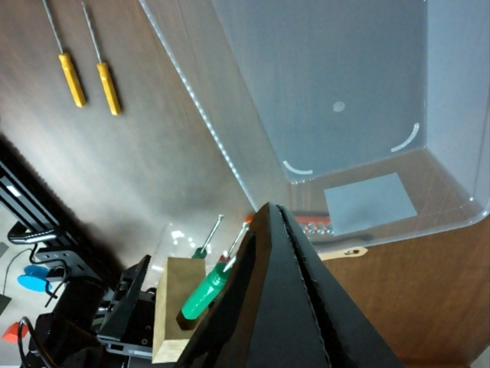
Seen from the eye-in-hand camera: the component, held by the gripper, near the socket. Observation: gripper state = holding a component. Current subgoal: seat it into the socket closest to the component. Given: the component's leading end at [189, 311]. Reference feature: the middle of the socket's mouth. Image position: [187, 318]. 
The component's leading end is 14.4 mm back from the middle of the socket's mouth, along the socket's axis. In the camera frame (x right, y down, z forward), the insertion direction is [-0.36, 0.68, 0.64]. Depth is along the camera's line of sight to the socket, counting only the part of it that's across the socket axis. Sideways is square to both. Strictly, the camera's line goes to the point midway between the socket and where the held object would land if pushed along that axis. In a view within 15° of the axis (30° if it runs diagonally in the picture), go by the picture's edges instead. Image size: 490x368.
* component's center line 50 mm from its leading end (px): [222, 272]
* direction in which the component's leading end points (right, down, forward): [-0.46, 0.67, 0.58]
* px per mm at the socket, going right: 1.5
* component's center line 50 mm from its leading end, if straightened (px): [212, 272]
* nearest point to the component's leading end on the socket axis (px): [193, 309]
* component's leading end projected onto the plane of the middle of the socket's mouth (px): [184, 320]
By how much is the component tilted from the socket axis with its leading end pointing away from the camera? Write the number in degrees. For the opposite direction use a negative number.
-4
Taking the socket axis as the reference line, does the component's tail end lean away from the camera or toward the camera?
away
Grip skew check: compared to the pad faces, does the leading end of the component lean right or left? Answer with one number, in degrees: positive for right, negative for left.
0
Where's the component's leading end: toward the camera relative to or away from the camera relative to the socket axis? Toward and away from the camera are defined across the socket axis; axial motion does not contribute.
toward
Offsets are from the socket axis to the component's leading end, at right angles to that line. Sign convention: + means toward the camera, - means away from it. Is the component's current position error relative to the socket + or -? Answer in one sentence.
The error is +.
